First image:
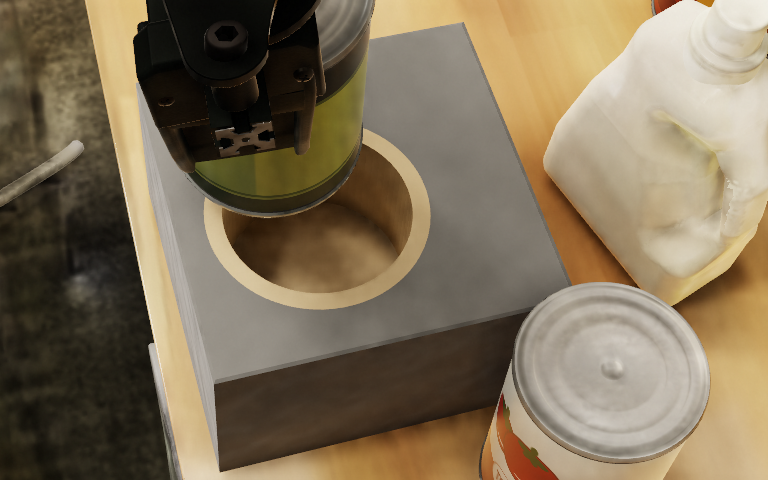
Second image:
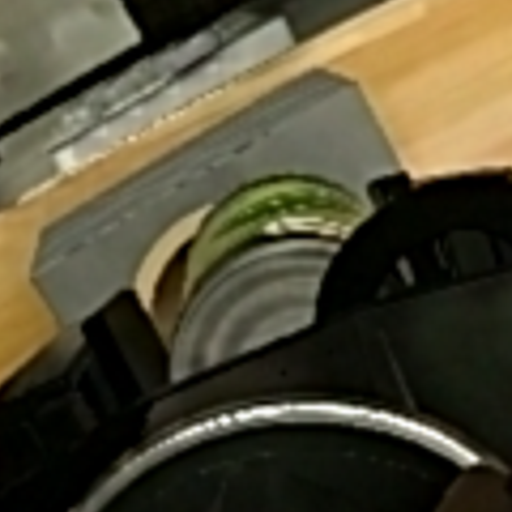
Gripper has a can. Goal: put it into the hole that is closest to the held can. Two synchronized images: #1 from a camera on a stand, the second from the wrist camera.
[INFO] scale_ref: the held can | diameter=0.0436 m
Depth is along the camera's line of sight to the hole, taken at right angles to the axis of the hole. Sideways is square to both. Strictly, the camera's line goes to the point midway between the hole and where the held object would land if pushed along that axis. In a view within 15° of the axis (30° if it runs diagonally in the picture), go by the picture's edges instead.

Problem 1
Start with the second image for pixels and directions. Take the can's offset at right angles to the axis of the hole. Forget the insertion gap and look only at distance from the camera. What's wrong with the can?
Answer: Too close to the camera.
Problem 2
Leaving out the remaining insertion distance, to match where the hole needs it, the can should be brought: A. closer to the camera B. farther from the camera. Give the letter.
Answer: B
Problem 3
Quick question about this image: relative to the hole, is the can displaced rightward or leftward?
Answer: It's displaced rightward.
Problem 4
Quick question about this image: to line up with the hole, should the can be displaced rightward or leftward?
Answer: It should be displaced leftward.
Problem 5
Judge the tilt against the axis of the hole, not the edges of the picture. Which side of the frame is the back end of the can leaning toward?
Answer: Left
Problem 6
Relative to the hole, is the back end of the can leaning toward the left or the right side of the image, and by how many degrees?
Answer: Toward the left side, 7 degrees
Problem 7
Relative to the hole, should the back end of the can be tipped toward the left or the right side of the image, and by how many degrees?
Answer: Toward the right side, 7 degrees
